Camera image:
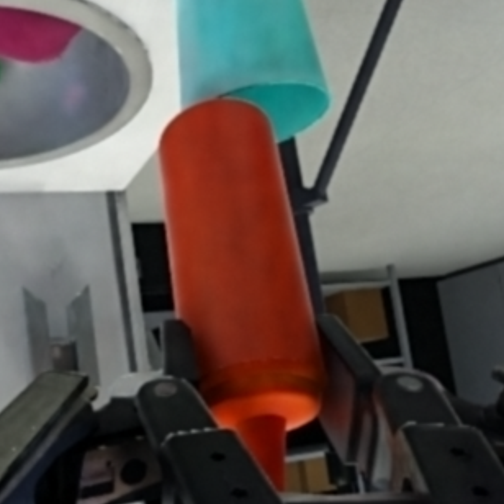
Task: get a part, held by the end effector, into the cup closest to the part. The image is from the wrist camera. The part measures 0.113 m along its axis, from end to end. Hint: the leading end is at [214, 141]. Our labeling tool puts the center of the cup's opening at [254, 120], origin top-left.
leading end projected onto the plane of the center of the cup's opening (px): [210, 112]
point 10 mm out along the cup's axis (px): [259, 149]

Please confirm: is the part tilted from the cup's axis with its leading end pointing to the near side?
no

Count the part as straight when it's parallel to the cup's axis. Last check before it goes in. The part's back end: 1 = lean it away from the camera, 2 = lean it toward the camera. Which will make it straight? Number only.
1
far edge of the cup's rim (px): [256, 146]
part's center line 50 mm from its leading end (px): [235, 274]

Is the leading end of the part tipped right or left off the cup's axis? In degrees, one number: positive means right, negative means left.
-1

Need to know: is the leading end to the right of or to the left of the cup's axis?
left

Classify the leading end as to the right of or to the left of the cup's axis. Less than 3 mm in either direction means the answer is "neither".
left
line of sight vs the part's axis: 45°
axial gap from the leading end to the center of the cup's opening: 1.0 cm
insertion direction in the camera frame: [-0.12, -0.99, 0.11]
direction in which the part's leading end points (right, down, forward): [-0.04, -0.88, 0.48]

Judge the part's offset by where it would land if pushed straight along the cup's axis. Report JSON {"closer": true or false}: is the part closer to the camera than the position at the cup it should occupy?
{"closer": true}
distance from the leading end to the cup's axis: 1.9 cm
